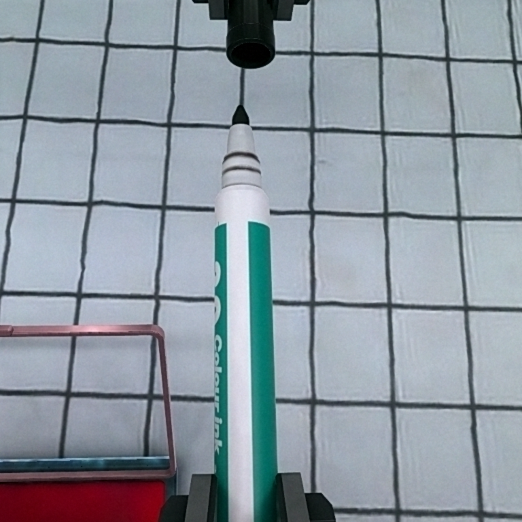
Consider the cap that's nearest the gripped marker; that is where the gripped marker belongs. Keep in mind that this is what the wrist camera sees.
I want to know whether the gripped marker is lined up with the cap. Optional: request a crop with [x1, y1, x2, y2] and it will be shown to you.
[120, 20, 340, 240]
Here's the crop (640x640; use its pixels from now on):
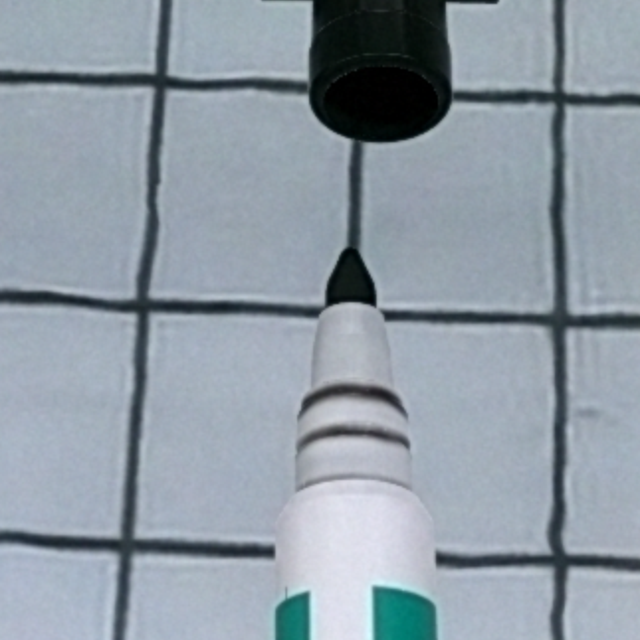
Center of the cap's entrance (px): [380, 103]
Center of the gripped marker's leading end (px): [350, 250]
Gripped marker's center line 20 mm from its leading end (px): [352, 422]
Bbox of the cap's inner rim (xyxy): [323, 66, 438, 137]
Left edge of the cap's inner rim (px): [323, 103]
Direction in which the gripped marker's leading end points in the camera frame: [-0.02, -0.96, 0.28]
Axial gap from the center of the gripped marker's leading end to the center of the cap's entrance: 20.9 mm
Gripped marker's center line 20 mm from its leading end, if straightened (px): [351, 420]
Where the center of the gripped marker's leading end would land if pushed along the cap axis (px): [348, 82]
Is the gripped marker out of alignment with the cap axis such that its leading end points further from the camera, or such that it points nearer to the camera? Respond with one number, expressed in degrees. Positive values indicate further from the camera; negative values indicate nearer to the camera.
-1
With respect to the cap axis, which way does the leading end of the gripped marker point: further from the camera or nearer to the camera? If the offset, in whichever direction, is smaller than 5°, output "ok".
ok
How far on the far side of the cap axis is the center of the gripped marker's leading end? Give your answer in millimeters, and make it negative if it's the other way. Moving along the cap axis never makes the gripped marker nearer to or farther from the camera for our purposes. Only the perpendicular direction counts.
-3.7
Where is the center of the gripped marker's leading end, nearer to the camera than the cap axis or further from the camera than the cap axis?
Nearer
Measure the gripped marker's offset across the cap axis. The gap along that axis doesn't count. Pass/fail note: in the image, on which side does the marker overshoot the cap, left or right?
Left
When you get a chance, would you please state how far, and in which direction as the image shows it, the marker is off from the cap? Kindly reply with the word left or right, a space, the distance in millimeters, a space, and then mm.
left 3.6 mm
